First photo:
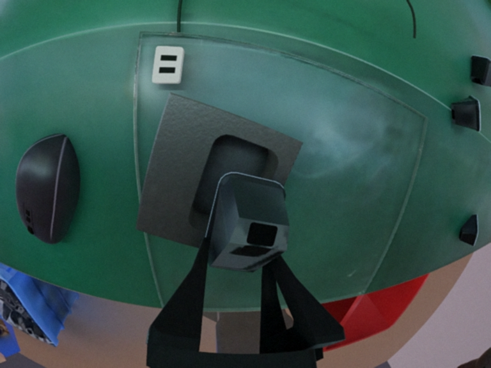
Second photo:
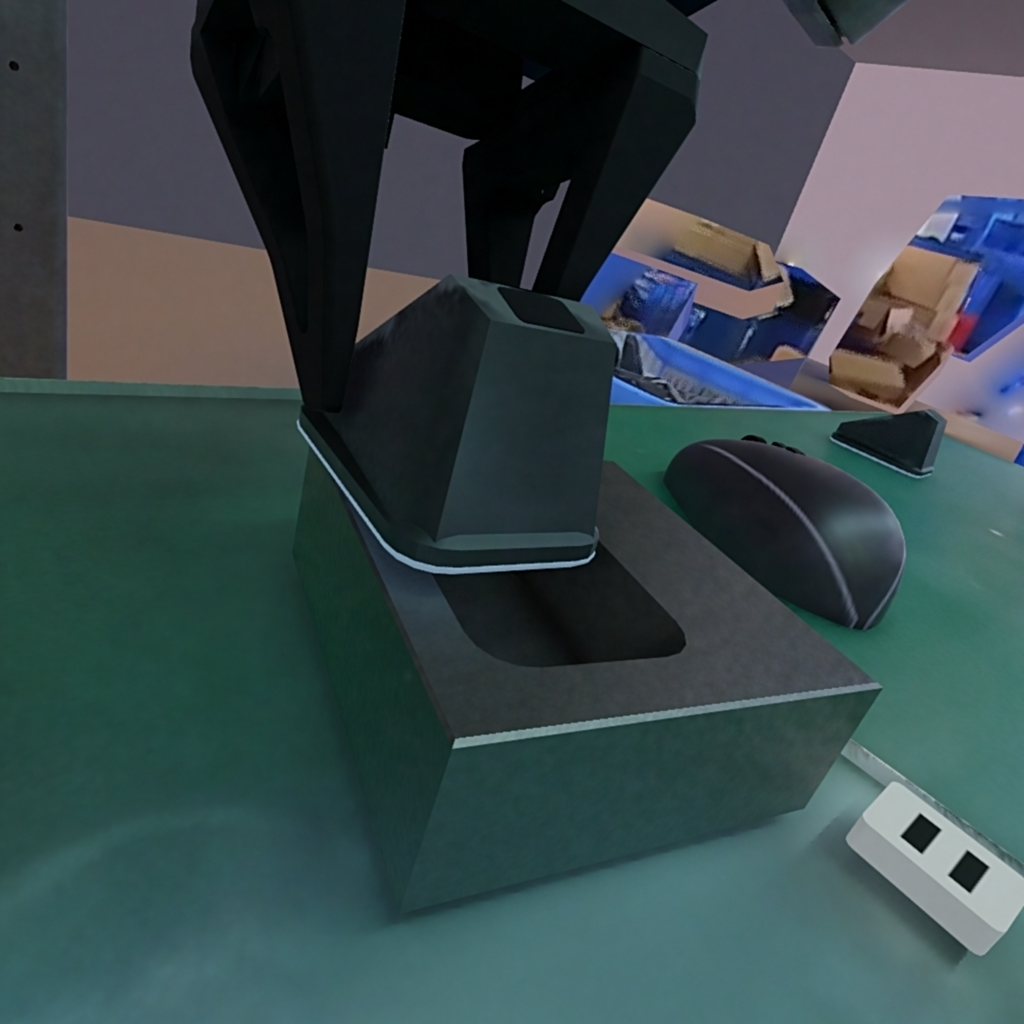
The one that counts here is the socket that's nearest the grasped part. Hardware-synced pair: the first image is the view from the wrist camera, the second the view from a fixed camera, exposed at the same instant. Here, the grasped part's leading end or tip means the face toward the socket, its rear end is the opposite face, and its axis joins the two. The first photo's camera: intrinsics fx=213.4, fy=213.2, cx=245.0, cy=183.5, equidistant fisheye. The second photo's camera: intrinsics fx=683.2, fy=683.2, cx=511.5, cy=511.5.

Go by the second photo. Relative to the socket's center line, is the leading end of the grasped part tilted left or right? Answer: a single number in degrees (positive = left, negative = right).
-1

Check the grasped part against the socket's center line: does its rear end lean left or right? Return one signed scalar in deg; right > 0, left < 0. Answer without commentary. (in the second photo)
-1

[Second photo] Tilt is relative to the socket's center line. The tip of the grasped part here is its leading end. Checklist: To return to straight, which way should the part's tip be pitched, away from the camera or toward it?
The tip should be pitched 2° away from the camera.

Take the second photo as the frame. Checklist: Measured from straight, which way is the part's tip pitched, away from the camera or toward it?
The tip is pitched 2° toward the camera.

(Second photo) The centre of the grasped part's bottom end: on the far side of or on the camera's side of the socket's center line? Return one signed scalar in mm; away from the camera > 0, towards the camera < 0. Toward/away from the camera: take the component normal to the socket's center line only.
9.2

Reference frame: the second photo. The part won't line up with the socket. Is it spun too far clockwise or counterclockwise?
It's spun 6° too far counterclockwise.

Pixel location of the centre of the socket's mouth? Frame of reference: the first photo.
[231, 192]

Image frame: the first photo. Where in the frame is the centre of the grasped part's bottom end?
[241, 222]

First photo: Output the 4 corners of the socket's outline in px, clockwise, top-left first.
[217, 130], [283, 154], [243, 242], [185, 226]

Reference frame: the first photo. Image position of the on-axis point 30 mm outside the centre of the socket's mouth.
[236, 213]

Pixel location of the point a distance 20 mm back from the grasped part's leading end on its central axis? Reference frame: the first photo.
[244, 239]

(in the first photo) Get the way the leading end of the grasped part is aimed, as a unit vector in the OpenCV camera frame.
[-0.12, -0.37, 0.92]

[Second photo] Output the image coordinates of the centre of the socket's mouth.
[518, 547]

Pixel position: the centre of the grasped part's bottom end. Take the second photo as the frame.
[434, 486]

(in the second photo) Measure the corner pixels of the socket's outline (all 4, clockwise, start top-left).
[369, 463], [537, 476], [707, 653], [486, 672]

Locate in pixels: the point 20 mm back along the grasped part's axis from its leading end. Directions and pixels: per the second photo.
[455, 397]

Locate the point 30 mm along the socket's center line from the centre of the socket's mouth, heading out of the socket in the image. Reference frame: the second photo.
[563, 411]

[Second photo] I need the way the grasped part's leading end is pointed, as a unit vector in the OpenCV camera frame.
[-0.26, 0.88, 0.39]

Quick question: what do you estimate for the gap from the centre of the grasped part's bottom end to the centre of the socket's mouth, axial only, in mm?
3.8

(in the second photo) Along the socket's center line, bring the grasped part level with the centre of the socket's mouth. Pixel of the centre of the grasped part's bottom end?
[430, 501]

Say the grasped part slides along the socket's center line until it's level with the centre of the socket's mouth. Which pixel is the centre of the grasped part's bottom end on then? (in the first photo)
[240, 220]

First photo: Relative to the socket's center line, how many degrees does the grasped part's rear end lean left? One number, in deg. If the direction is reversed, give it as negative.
1
